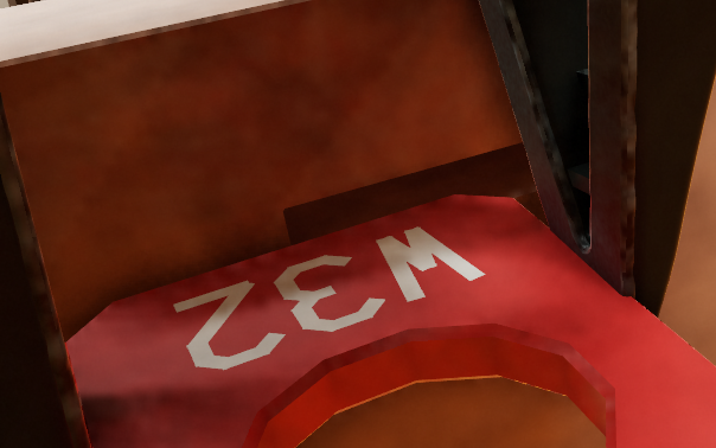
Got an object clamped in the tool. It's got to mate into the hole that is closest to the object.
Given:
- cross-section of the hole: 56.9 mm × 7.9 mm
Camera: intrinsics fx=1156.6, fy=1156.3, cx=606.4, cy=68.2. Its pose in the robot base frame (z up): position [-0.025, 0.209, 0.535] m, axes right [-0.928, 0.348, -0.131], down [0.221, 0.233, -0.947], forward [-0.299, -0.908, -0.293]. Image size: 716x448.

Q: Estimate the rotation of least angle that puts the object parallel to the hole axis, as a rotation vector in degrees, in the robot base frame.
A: [5, 0, -6]
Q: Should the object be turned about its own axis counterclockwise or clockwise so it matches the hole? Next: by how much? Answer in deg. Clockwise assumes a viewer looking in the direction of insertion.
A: Counterclockwise, 1°
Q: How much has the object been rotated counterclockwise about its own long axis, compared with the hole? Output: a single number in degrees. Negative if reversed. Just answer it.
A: -1
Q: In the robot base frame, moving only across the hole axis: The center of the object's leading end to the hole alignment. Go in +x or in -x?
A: -x
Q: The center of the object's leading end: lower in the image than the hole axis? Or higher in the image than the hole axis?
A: Lower
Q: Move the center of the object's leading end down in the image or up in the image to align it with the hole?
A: Up
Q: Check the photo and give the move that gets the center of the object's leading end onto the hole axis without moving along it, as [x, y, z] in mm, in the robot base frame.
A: [-28.6, -1.9, 1.5]
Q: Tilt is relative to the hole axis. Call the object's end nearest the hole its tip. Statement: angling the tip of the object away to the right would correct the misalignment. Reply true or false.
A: true
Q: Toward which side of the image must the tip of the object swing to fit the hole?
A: Right
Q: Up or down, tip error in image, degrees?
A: Up 4°
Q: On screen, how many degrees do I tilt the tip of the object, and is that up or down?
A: 4°, down
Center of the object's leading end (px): [299, 267]
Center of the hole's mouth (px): [489, 178]
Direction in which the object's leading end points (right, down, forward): [-0.50, -0.27, 0.82]
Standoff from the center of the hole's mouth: 8 mm
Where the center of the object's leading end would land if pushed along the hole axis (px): [289, 246]
